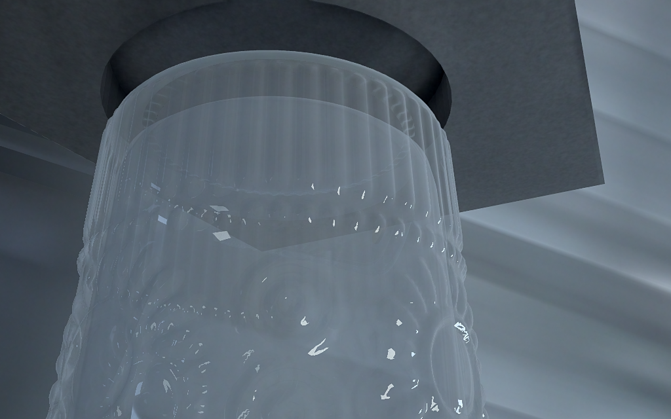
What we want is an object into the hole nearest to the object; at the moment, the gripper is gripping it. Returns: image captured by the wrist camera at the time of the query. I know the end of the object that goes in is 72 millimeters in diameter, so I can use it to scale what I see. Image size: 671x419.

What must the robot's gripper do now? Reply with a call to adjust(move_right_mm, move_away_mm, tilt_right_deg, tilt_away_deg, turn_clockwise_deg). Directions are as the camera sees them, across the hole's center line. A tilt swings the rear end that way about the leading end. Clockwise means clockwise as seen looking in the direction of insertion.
adjust(-0.2, -3.2, 1, -1, 0)
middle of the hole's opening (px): (280, 119)
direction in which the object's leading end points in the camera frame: [-0.01, -0.92, 0.39]
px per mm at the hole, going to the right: 4.7
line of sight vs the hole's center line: 58 degrees
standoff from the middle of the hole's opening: 3.4 mm
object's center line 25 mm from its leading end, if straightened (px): (279, 249)
